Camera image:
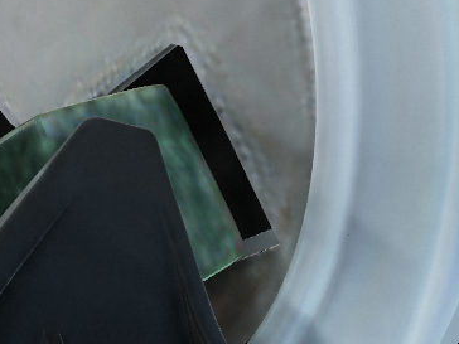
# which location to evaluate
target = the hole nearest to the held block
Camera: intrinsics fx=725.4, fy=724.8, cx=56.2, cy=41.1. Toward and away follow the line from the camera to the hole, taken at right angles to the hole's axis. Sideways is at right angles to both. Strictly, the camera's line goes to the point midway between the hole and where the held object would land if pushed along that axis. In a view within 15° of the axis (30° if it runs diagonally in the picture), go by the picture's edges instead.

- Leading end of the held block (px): (146, 193)
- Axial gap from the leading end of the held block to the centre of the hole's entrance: 2 mm
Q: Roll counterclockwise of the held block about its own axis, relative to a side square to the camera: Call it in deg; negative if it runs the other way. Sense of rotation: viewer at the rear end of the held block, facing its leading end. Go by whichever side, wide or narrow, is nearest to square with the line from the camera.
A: 3
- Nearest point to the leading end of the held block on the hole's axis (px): (149, 179)
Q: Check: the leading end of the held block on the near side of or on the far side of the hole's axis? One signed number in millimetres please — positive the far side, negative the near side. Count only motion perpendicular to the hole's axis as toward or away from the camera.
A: 2
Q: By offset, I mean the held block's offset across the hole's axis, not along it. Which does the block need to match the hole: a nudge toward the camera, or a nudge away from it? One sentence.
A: It needs a nudge toward the camera.
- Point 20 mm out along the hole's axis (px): (67, 211)
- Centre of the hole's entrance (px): (158, 176)
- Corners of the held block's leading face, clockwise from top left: (60, 146), (168, 78), (254, 252), (126, 297)
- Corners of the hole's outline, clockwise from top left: (64, 125), (178, 37), (284, 245), (140, 297)
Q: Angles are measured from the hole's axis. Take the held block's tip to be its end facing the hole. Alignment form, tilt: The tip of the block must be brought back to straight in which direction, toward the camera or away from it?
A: The tip must be brought back 7° toward the camera.
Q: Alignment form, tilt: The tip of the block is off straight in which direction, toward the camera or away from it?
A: The tip is off straight by 7° away from the camera.
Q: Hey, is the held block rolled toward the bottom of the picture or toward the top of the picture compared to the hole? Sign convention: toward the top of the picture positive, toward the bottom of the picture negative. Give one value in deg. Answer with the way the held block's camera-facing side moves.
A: -1
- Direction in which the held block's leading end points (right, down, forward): [0.71, -0.11, 0.70]
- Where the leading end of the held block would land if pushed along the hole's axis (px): (155, 189)
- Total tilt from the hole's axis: 7 degrees
